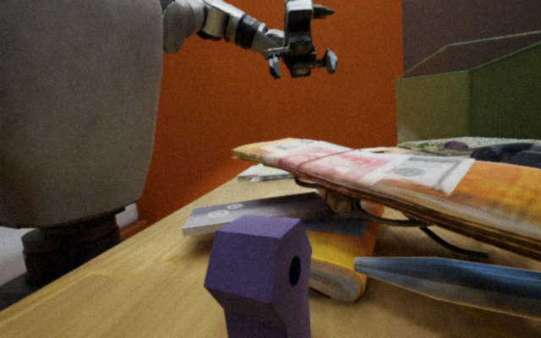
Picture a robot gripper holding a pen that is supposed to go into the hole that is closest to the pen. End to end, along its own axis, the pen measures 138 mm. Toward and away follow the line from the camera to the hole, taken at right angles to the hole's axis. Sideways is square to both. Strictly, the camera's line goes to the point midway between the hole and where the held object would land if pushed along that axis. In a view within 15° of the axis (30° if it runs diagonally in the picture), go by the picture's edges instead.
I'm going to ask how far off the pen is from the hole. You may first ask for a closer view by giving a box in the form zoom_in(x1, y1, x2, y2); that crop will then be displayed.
zoom_in(230, 68, 500, 338)
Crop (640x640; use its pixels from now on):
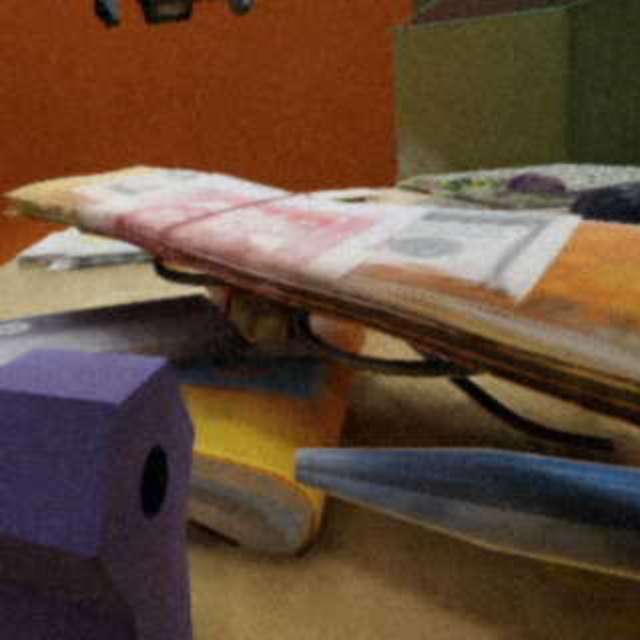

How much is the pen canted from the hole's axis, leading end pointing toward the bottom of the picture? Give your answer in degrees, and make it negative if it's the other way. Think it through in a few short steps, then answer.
Leading end at [296, 465]
20 mm back along its center line: [493, 496]
If it were straight, that would be at [494, 495]
The difference has a component of 1.0 px toward the bottom of the picture
At about 10.2 px/mm, that's 1.0 / 10.2 = 0.1 mm
Its rear end leans asin(0.1 / 20) = 0° that way
Answer: 0

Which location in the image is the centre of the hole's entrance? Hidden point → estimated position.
[154, 481]

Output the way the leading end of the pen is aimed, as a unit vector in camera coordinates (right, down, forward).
[-0.88, 0.01, 0.47]

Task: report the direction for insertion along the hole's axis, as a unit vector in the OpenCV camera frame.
[-0.88, 0.02, 0.48]

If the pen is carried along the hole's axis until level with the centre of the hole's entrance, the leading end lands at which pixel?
[162, 445]
